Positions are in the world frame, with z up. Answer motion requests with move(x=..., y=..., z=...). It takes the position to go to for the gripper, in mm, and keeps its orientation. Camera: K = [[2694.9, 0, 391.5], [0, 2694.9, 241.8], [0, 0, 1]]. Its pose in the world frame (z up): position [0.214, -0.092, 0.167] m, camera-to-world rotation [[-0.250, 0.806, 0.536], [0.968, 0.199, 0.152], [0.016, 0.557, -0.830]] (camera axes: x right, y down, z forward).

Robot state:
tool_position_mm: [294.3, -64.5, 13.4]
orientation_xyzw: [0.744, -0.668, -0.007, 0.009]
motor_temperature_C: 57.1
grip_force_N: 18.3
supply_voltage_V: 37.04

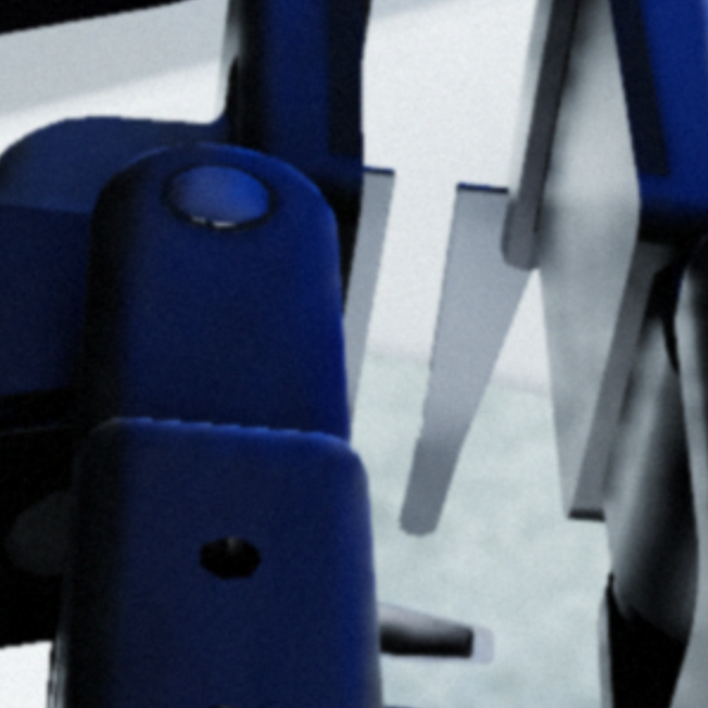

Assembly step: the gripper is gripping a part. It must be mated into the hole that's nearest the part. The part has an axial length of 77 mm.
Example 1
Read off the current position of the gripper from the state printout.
[294.3, -64.5, 13.4]
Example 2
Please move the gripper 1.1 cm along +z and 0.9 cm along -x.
move(x=285.3, y=-64.5, z=24.4)
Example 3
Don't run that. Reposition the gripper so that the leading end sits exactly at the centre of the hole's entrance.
move(x=304.6, y=-62.5, z=12.1)
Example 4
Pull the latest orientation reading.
[0.744, -0.668, -0.007, 0.009]
